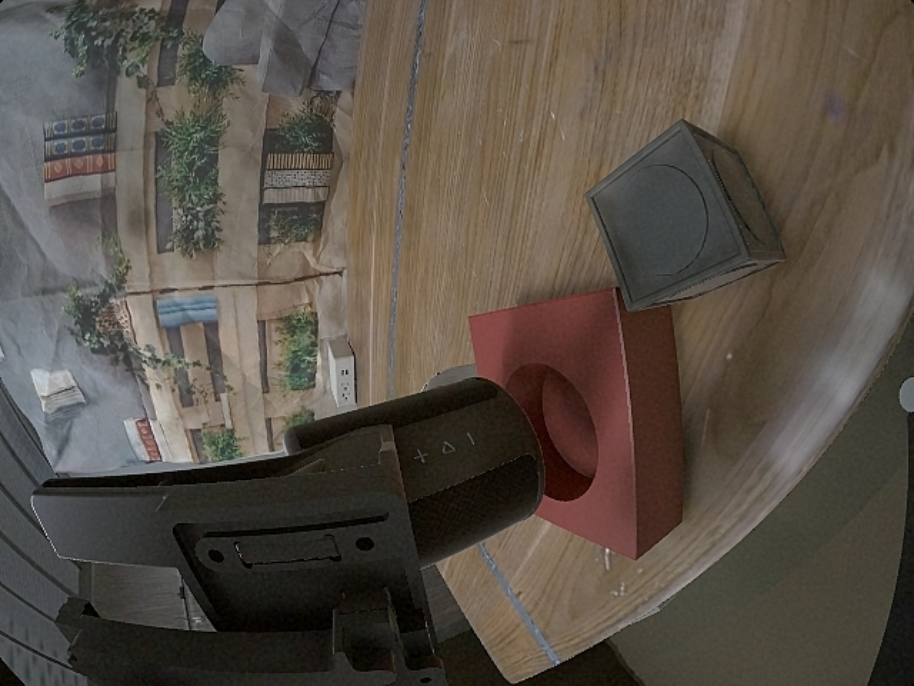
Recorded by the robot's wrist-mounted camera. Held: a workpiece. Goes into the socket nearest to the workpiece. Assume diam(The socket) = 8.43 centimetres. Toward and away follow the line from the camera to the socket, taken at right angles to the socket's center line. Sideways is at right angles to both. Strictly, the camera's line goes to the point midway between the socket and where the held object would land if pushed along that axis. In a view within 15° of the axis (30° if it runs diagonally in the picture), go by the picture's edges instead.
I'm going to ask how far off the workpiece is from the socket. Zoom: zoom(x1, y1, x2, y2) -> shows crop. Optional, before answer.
zoom(380, 340, 660, 620)
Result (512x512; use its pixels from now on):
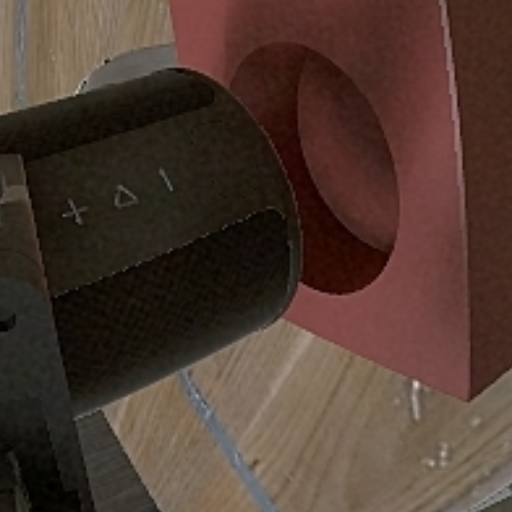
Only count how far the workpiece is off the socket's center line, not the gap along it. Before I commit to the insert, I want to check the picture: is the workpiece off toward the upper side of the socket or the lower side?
It's off toward the upper side in the picture.
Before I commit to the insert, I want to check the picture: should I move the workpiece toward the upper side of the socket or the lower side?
Move it toward the lower side in the picture.
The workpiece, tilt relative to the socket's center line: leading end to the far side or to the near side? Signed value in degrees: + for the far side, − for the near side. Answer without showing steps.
2
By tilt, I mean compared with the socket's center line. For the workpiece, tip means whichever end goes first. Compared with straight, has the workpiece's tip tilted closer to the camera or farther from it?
Farther from the camera.
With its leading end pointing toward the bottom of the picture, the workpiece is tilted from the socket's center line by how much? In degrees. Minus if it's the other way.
-2
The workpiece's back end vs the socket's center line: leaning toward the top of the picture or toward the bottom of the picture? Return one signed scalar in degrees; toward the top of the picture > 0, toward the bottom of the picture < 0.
-2
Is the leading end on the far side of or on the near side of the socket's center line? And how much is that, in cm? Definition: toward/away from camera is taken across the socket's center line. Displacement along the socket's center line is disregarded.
0.16 cm to the near side
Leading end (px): (213, 198)
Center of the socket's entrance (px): (300, 171)
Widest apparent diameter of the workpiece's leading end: 265 px
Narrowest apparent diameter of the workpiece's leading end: 140 px
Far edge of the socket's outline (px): (236, 195)
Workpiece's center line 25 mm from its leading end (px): (140, 228)
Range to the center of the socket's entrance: 22.9 cm
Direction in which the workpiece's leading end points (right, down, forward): [0.85, -0.19, 0.50]
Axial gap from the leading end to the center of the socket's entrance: 3.36 cm
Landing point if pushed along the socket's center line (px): (302, 165)
